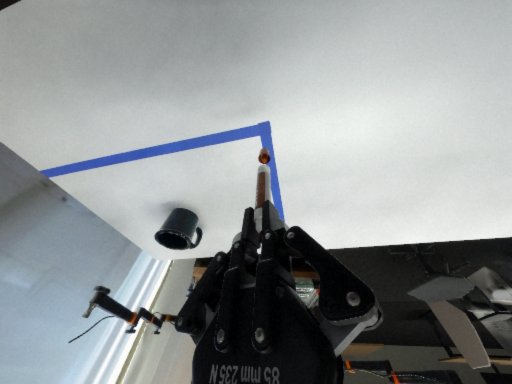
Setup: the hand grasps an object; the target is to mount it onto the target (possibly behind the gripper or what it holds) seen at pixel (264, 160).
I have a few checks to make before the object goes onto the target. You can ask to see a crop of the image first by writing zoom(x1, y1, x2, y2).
zoom(210, 120, 310, 220)
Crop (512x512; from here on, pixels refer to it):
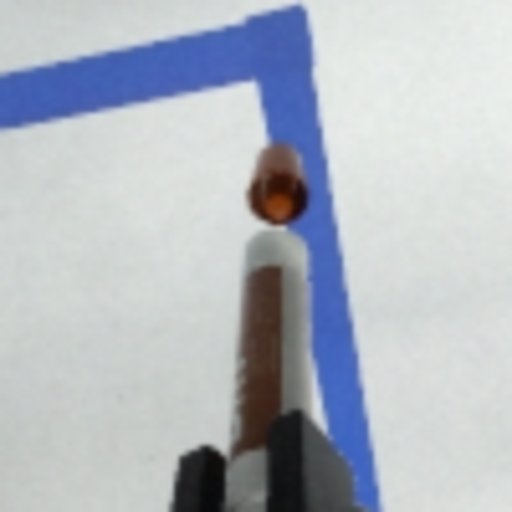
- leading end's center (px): (276, 255)
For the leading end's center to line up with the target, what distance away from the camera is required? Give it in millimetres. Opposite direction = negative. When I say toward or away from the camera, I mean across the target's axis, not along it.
1.9
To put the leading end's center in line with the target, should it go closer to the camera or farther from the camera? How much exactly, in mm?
farther, 1.9 mm
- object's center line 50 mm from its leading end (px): (272, 375)
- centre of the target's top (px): (278, 207)
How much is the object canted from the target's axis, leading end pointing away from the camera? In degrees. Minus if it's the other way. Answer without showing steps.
0.7
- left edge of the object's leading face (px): (243, 255)
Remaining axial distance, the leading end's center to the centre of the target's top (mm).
Unclear from this far: probably 24 to 50 mm. A closer look would settle it.
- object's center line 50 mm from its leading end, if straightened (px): (273, 377)
